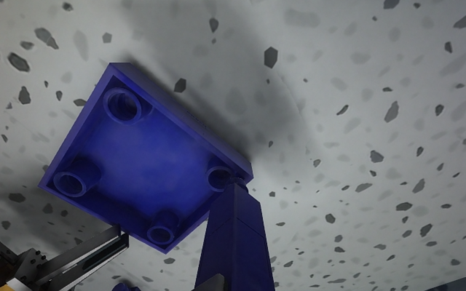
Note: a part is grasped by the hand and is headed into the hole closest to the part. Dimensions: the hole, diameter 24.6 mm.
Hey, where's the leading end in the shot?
(235, 185)
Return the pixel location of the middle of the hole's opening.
(220, 179)
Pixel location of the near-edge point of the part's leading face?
(236, 176)
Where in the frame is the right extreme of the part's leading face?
(246, 186)
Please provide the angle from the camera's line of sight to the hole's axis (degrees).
35.0°
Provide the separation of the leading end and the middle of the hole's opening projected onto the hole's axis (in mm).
12 mm
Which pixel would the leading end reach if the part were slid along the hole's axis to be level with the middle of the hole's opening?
(235, 179)
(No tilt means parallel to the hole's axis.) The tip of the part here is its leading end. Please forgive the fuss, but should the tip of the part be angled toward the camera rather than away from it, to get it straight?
Yes
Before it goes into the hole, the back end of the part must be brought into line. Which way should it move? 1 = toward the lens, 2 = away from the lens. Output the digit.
2
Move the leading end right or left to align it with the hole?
left
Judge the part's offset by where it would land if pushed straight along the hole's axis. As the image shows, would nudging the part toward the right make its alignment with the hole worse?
Yes
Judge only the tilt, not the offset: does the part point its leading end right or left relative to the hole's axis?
right
